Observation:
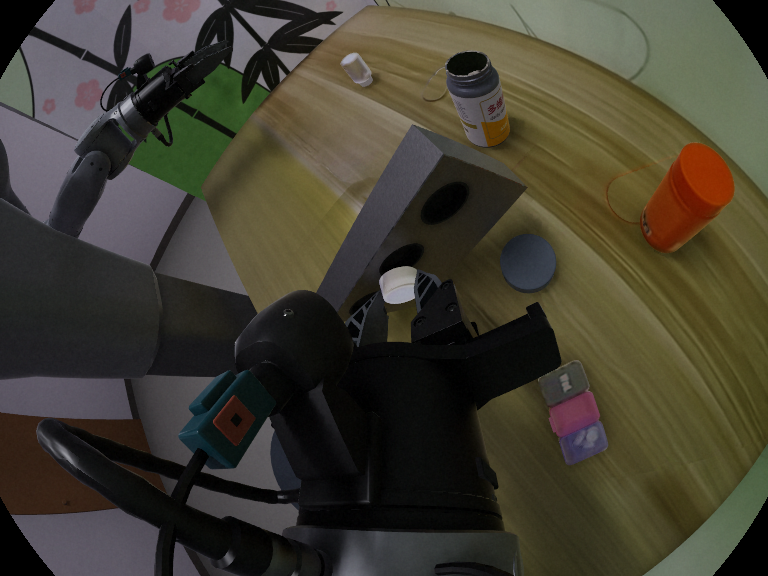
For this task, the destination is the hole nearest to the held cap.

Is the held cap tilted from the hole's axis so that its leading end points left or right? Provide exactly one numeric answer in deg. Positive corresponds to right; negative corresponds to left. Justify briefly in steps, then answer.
Leading end at (398, 276)
10 mm back along its center line: (402, 289)
If it were straight, that would be at (405, 288)
The difference has a component of 3.1 px left
At about 1.48 px/mm, that's 3.1 / 1.48 = 2.1 mm
Its back end leans asin(2.1 / 10) = 12° that way, so its leading end points right
=> 12

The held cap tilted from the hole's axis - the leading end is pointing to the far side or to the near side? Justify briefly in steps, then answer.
If it were straight, the held cap would be seen about 66° from end-on
It's seen about 61° from end-on
Its back end leans 66 - 61 = 5° to the near side, so its leading end points to the far side
=> Far side

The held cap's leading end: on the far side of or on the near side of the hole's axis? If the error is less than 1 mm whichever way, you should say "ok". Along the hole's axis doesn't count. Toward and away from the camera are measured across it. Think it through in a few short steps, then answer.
Leading end at (398, 276), hole at (402, 260)
Gap along the axis ≈ 5.1 mm
Pushed straight in, it lands at (394, 271)
Its miss has a component of 4.9 px to the far side
Scale that way ≈ 0.64 px/mm
Offset = 4.9 / 0.64 = 7.7 mm
=> Far side

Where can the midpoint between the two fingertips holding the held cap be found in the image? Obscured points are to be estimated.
(401, 281)

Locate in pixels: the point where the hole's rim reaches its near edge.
(396, 251)

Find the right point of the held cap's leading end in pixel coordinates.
(416, 269)

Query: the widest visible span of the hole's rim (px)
46 px

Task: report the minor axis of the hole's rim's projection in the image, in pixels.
21 px

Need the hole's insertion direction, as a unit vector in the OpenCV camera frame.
[-0.45, -0.79, 0.41]

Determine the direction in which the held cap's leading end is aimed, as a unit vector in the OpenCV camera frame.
[-0.24, -0.86, 0.46]

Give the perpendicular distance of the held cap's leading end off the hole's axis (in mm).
11.1 mm
